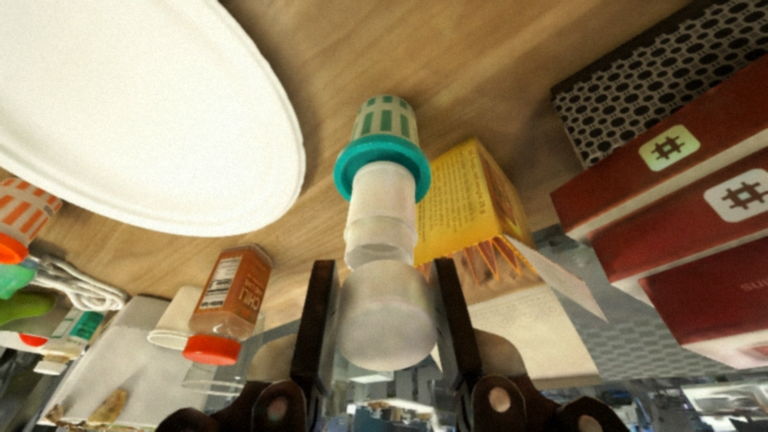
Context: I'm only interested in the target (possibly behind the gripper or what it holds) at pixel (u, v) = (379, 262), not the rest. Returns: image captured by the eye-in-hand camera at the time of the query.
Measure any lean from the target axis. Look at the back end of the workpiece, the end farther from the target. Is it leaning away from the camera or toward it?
Toward it
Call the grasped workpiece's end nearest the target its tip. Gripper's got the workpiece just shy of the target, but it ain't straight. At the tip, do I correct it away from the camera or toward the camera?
Toward
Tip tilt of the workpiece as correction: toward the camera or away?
As correction, the tip should be tilted 21° toward the camera.
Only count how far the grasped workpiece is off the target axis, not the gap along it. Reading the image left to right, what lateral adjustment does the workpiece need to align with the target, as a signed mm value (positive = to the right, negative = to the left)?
-2.9 mm
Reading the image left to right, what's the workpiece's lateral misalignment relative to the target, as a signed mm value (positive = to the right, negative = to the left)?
+2.9 mm
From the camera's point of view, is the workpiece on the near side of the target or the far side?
The near side.
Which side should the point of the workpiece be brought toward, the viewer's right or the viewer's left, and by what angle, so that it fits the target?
The viewer's right, 3°
